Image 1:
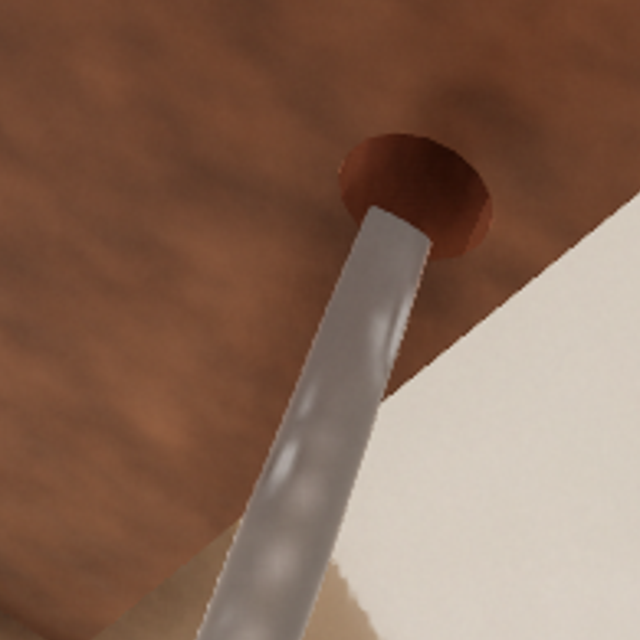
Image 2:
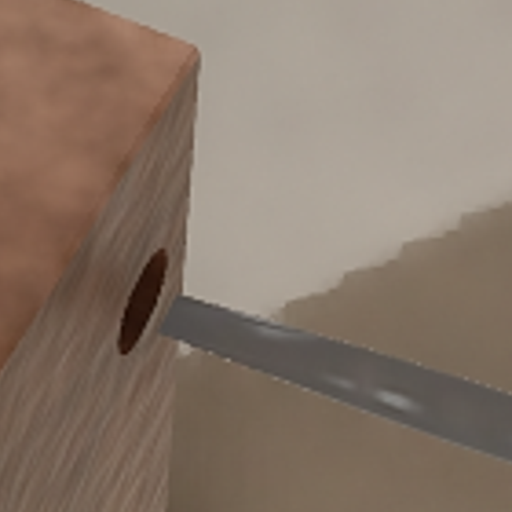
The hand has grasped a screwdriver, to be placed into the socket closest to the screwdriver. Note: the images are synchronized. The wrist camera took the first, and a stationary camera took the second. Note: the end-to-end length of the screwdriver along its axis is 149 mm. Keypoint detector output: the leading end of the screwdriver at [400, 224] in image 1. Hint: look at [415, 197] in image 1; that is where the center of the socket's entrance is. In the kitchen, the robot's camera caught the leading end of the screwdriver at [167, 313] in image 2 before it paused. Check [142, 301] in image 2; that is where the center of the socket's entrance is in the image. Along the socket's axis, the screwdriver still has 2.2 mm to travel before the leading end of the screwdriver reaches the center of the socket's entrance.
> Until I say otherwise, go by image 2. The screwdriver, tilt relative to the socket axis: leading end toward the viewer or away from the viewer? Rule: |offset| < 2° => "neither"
neither

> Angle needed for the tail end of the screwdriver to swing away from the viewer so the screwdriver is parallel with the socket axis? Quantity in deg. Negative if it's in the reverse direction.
-1

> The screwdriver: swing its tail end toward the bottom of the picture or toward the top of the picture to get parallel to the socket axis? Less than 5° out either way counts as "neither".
neither

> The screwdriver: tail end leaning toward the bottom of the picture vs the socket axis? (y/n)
No
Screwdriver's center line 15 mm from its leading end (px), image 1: [324, 431]
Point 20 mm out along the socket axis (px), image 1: [295, 464]
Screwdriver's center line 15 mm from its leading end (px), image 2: [349, 374]
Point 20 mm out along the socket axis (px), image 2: [379, 395]
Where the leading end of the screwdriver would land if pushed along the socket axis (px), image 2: [142, 303]
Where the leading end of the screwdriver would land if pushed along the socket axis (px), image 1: [413, 196]
